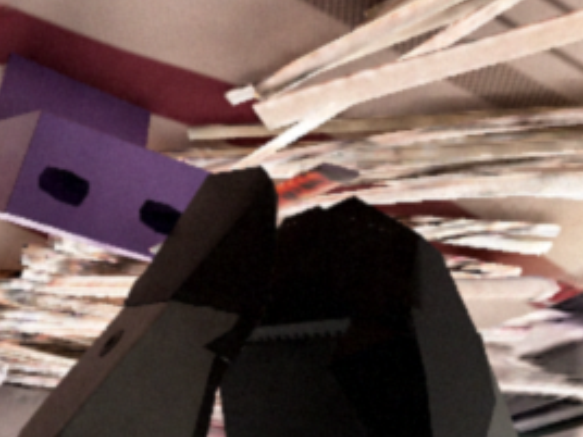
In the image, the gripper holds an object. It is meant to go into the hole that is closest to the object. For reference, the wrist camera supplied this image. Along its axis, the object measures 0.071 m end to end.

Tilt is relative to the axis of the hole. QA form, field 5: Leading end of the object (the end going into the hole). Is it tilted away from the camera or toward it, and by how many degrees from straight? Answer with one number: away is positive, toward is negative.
6°
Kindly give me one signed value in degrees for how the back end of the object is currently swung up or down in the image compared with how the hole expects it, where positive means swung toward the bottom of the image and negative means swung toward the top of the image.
-13°
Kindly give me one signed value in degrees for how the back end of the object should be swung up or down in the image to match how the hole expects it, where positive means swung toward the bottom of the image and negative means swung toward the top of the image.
+13°
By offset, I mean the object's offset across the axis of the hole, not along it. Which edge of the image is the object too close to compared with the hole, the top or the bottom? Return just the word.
bottom
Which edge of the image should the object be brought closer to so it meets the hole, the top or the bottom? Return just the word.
top
